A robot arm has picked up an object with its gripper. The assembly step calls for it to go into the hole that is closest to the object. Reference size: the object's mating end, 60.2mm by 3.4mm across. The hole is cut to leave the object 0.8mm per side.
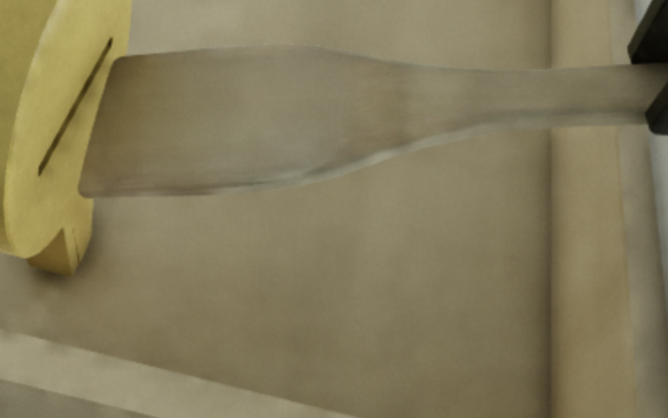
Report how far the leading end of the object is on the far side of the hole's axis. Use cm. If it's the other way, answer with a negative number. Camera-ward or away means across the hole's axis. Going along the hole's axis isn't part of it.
0.1
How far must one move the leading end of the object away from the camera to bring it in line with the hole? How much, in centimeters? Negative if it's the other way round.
-0.1
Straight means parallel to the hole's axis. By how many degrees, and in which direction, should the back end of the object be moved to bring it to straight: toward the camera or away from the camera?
8°, away from the camera
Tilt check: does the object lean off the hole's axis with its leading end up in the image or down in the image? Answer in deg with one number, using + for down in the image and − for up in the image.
18
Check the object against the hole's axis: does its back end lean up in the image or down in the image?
Up
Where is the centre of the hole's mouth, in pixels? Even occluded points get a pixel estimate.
(78, 101)
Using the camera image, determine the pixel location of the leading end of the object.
(94, 123)
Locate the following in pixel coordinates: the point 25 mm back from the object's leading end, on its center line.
(170, 119)
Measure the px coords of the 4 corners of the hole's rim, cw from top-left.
(112, 34), (112, 44), (38, 179), (37, 168)
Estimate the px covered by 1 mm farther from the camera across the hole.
0.9
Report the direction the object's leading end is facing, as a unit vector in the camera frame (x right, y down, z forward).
[-1.00, 0.05, 0.06]
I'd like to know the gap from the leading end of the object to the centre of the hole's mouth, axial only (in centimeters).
0.7
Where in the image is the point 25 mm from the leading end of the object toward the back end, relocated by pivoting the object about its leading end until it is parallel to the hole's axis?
(170, 144)
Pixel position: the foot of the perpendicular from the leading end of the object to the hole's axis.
(98, 107)
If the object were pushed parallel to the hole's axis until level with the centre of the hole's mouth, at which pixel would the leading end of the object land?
(74, 117)
